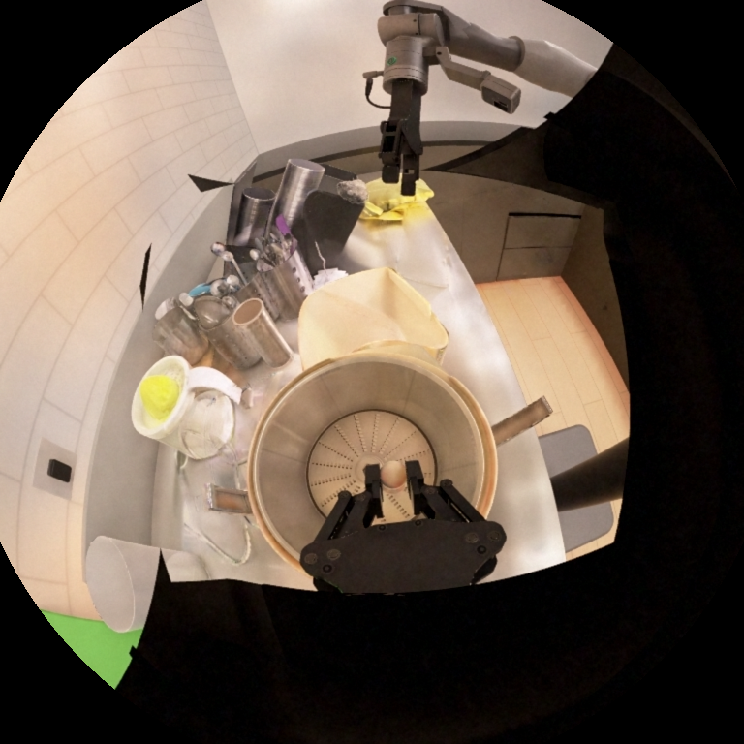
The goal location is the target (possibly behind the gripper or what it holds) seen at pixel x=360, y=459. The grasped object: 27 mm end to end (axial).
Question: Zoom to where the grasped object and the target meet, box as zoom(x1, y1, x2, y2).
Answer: zoom(150, 314, 580, 744)
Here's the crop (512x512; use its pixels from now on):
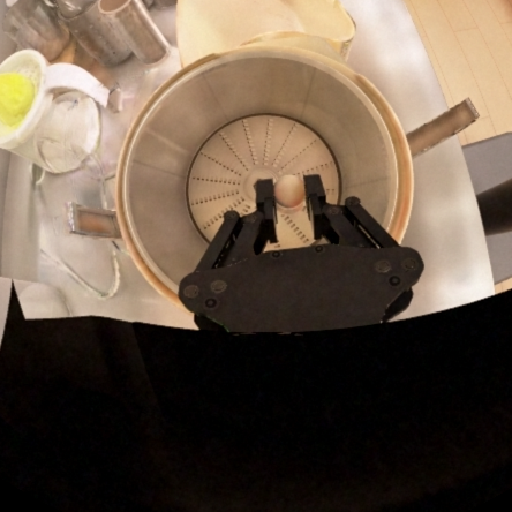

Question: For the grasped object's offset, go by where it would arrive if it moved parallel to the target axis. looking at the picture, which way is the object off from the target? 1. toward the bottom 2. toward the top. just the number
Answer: 1
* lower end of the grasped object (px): [287, 197]
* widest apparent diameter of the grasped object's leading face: 37 px
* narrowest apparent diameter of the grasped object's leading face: 36 px
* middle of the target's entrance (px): [250, 172]
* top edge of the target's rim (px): [252, 52]
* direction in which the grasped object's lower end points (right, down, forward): [0.03, 0.48, 0.88]
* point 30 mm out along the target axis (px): [240, 160]

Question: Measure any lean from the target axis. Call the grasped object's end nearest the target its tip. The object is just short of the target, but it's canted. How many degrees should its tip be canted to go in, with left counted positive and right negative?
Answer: -6°

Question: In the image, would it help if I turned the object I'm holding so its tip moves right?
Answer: Yes
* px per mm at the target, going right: 1.6

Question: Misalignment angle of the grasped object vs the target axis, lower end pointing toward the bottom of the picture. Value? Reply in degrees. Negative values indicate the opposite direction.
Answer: -2
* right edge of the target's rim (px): [393, 163]
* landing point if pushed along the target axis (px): [288, 197]
